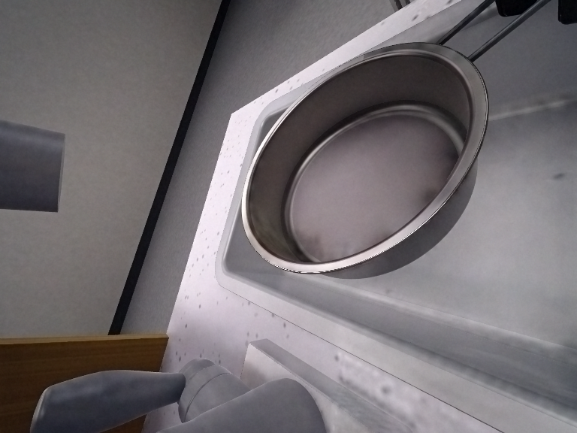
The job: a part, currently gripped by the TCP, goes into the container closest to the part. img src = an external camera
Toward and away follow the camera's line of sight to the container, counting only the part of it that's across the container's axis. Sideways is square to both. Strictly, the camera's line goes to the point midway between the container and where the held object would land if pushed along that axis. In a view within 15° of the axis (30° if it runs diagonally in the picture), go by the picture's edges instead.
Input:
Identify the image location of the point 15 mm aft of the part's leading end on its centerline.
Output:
[343, 169]

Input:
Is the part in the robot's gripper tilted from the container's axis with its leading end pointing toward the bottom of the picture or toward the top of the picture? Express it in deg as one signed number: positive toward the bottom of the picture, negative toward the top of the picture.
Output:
+8

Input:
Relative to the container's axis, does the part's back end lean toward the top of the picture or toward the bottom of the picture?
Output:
up

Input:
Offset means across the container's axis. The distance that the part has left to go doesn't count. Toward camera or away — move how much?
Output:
28.0 mm away from the camera.

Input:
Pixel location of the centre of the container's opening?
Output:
[344, 177]

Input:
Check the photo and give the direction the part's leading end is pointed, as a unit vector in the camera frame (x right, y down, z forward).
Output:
[0.63, 0.41, 0.66]

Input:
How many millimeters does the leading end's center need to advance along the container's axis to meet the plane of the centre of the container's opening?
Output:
19.0 mm

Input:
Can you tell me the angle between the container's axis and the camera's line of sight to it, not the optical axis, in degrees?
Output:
42

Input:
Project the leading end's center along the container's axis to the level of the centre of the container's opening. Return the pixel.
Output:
[377, 199]

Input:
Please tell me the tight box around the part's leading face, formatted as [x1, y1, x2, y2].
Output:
[288, 110, 473, 277]

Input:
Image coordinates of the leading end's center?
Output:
[358, 186]

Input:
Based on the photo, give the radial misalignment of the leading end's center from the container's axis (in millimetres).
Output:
28.0

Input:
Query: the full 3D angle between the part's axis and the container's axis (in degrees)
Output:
8
